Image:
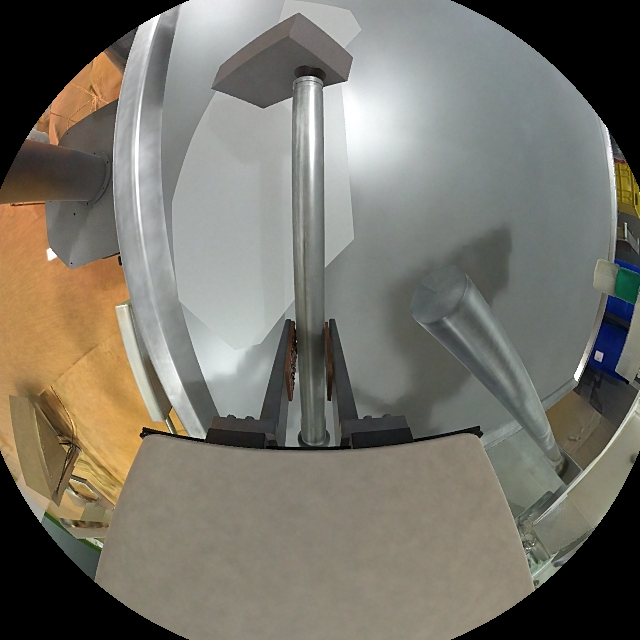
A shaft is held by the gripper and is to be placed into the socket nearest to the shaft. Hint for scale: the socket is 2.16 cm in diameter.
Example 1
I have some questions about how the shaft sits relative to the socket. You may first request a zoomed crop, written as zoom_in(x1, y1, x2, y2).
zoom_in(230, 40, 350, 160)
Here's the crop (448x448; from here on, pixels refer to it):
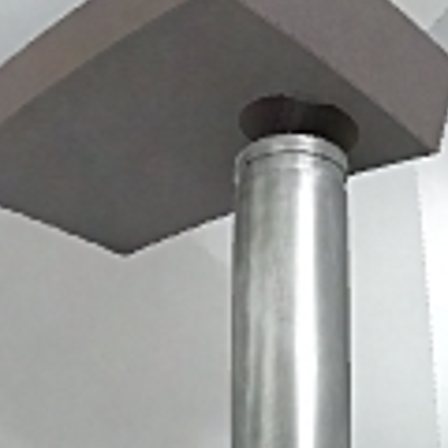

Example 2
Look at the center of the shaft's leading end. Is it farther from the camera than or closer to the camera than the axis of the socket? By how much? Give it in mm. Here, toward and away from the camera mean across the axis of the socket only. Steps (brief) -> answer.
Leading end at [291, 160], socket at [298, 128]
Gap along the axis ≈ 9.5 mm
Pushed straight in, it lands at [302, 124]
Its miss has a component of 4.8 px closer to the camera
Scale that way ≈ 2.94 px/mm
Offset = 4.8 / 2.94 = 1.6 mm
Final answer: 1.6 mm closer

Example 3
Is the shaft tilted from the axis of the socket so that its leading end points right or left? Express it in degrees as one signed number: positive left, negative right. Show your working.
Leading end at [291, 160]
50 mm back along its center line: [291, 392]
If it were straight, that would be at [230, 389]
The difference has a component of 59.8 px right
At about 6.16 px/mm, that's 59.8 / 6.16 = 9.7 mm
Its tail end leans asin(9.7 / 50) = 11° that way, so its leading end points left
Final answer: 11
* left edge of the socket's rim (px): [238, 117]
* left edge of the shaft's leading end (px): [235, 157]
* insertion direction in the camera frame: [0.19, -0.92, -0.34]
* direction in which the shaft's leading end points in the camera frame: [-0.01, -0.93, -0.36]
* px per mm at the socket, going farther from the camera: 2.9
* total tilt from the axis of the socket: 11°
